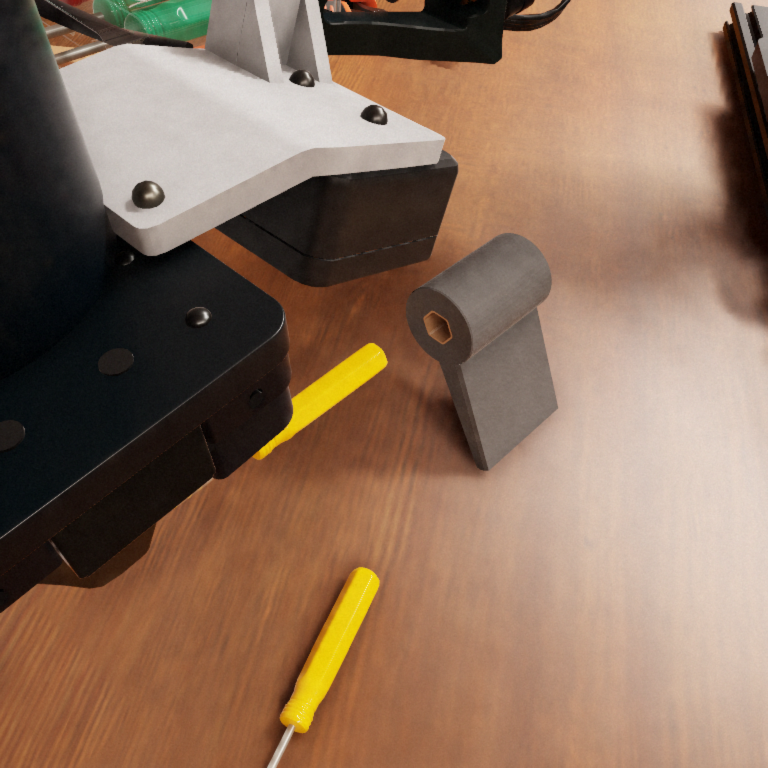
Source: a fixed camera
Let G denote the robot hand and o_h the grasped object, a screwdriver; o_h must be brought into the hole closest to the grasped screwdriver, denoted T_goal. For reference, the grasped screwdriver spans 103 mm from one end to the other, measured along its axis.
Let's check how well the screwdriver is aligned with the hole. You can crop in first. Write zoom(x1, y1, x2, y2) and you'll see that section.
zoom(240, 230, 480, 470)
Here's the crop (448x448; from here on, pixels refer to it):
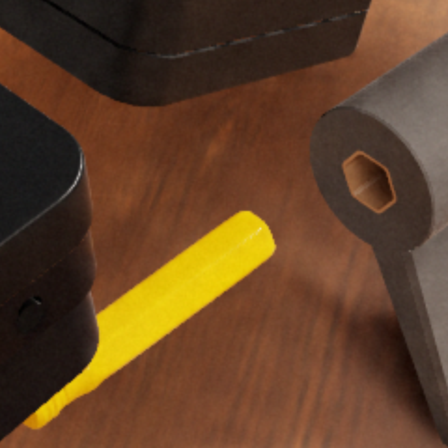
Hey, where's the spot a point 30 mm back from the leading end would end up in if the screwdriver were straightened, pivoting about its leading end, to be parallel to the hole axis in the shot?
(128, 322)
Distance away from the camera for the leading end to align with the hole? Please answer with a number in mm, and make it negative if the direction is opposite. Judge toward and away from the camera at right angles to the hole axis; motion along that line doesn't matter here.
2.8
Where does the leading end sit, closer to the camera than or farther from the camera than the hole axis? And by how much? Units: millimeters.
closer, 2.8 mm
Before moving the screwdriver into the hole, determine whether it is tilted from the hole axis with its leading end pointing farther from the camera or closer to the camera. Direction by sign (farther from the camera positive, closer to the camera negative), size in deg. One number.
-1
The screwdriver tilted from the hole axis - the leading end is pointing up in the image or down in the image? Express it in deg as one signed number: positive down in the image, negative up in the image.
-1
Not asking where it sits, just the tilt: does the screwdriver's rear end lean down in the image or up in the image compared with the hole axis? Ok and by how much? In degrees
down, 1°
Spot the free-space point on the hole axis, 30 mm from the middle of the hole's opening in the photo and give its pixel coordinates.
(252, 265)
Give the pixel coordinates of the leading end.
(260, 230)
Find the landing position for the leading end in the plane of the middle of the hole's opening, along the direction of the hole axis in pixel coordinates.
(364, 158)
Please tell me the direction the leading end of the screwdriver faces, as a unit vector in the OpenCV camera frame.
[0.68, -0.52, 0.52]
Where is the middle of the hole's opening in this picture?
(369, 182)
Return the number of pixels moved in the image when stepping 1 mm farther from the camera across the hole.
3.4
